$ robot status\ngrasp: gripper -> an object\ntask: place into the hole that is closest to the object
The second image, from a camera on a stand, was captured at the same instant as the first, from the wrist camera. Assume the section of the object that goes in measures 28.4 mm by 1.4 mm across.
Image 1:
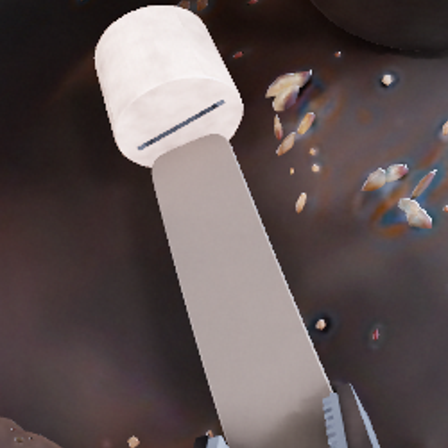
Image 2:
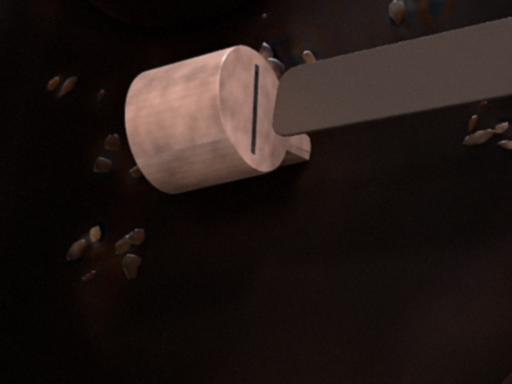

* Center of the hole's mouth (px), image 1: (180, 125)
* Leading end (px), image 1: (185, 144)
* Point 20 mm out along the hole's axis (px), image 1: (197, 168)
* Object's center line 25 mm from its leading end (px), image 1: (204, 202)
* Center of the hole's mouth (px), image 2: (255, 108)
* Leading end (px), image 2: (275, 104)
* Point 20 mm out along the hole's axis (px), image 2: (303, 96)
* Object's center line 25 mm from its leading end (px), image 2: (336, 91)
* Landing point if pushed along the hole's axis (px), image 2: (254, 109)
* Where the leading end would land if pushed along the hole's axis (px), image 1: (178, 125)
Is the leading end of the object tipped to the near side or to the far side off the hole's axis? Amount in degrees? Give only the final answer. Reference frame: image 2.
Far side, 2°
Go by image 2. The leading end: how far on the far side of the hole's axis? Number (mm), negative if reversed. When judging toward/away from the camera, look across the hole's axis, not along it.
-1
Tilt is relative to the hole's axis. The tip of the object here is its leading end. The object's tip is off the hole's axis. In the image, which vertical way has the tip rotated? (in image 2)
Up
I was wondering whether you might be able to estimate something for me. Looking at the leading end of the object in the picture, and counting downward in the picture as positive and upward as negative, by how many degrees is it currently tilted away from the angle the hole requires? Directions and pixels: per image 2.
-2°
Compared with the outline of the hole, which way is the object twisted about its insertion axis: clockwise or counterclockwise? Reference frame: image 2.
It's twisted clockwise.
